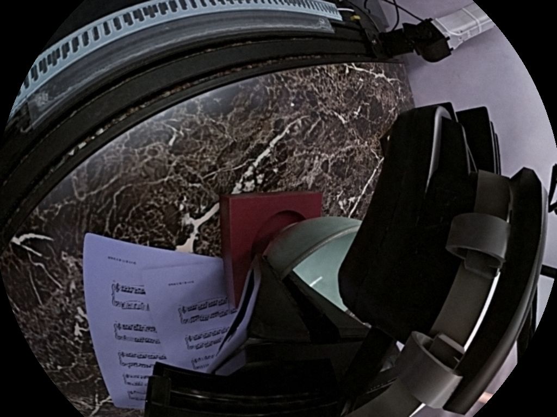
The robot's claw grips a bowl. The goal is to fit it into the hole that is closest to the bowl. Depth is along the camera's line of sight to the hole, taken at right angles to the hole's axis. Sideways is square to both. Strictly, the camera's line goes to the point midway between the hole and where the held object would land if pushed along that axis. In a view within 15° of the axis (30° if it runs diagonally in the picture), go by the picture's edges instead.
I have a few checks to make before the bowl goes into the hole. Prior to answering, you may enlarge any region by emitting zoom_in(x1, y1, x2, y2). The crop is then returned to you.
zoom_in(190, 140, 380, 330)
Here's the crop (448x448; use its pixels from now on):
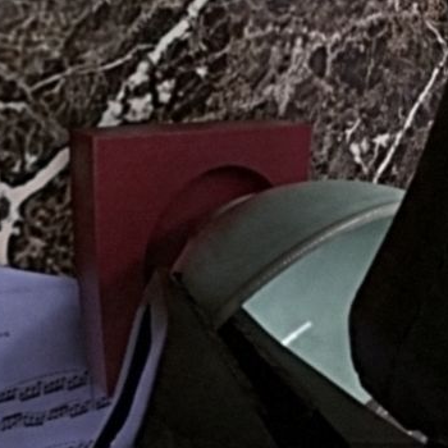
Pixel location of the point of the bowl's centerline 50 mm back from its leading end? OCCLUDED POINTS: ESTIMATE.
(311, 340)
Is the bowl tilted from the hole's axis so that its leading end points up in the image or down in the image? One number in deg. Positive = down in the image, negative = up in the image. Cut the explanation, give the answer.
-18
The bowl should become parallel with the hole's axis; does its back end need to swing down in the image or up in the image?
up
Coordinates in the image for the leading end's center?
(243, 254)
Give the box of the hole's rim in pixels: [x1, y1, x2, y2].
[143, 165, 285, 335]
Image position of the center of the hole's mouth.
(222, 254)
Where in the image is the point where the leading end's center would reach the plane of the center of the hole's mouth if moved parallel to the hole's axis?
(227, 246)
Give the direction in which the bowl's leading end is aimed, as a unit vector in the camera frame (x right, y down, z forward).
[-0.40, -0.44, 0.81]
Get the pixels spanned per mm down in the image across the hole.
2.4
